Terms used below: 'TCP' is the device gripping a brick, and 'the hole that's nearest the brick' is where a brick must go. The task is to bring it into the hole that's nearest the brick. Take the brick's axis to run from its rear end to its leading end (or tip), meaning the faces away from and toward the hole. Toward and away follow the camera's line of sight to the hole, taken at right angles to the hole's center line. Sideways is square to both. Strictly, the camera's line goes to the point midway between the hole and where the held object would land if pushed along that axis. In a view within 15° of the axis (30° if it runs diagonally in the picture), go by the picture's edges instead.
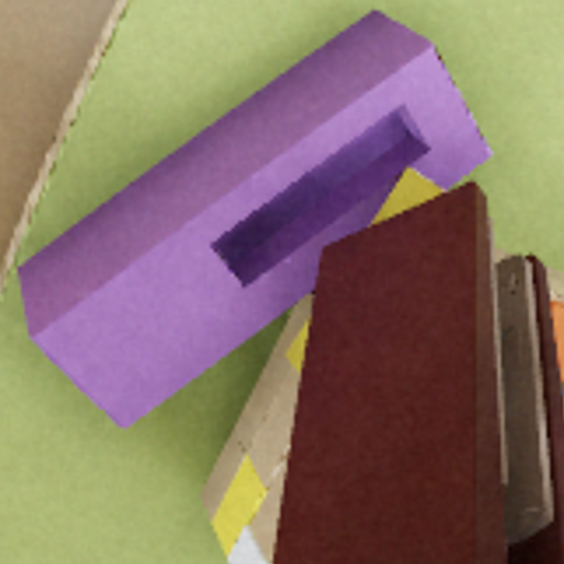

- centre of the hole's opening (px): [322, 196]
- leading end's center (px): [366, 273]
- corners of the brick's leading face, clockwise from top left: [408, 166], [446, 190], [326, 372], [285, 355]
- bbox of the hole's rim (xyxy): [209, 102, 431, 288]
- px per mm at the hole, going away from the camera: 6.2
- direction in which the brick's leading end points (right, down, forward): [-0.51, -0.28, 0.81]
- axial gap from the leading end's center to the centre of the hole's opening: 4 mm
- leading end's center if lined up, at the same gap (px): [332, 206]
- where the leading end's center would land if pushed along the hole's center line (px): [356, 261]

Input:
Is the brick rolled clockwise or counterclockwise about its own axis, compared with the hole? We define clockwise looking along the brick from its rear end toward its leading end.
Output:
counterclockwise

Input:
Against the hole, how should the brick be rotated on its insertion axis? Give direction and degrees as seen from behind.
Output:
Clockwise 22°

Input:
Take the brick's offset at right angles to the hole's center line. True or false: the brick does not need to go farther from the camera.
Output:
True

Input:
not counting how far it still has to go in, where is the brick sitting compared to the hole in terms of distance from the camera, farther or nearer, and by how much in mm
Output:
farther, 12 mm
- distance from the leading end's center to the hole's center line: 12 mm
